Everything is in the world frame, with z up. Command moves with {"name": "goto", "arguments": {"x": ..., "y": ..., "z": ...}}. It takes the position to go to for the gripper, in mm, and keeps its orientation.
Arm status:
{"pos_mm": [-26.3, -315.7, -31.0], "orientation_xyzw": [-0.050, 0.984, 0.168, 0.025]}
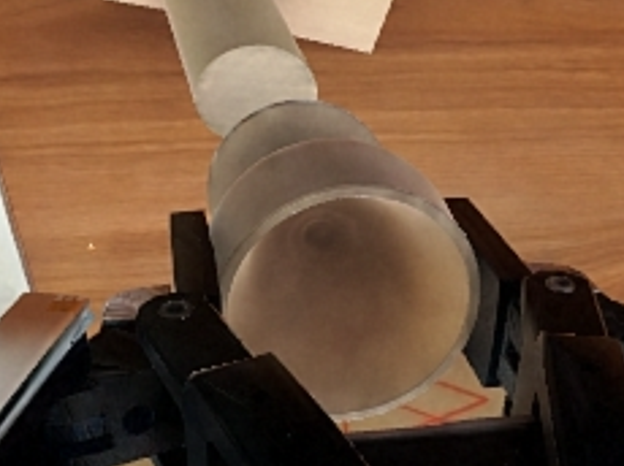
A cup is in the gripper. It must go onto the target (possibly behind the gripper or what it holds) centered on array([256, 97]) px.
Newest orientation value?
[-0.050, 0.984, 0.168, 0.025]

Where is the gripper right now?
[-26.3, -315.7, -31.0]

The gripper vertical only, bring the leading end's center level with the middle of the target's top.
{"name": "goto", "arguments": {"x": -26.3, "y": -315.7, "z": -65.1}}

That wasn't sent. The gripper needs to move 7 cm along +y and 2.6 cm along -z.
{"name": "goto", "arguments": {"x": -26.3, "y": -245.7, "z": -57.0}}
